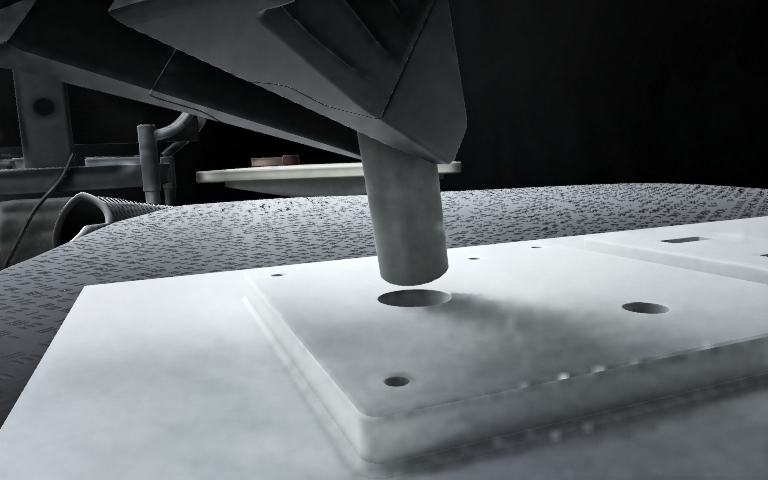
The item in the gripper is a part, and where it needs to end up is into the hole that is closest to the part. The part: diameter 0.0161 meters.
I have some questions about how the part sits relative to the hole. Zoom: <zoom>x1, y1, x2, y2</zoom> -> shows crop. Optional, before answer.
<zoom>230, 60, 510, 340</zoom>
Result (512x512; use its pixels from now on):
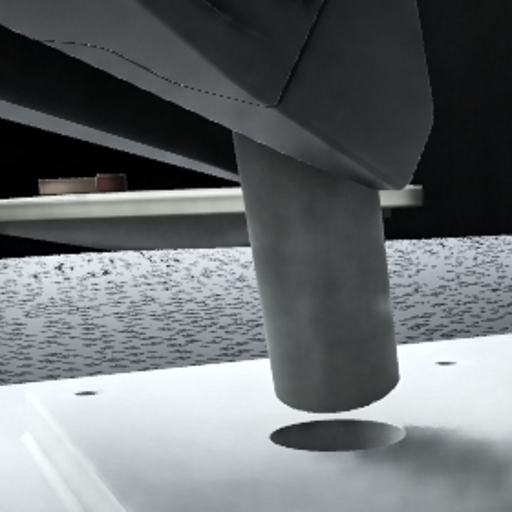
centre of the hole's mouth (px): (337, 433)
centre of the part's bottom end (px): (337, 385)
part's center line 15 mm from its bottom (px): (322, 276)
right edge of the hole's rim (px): (405, 432)
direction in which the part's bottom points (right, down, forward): [0.14, 0.91, 0.38]
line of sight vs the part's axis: 64°
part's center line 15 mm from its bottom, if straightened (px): (333, 268)
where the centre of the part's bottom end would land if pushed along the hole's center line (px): (338, 432)
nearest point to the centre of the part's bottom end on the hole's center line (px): (335, 386)
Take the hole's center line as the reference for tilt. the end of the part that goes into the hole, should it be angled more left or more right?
left
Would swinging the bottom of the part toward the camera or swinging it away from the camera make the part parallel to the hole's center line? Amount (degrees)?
toward, 15°
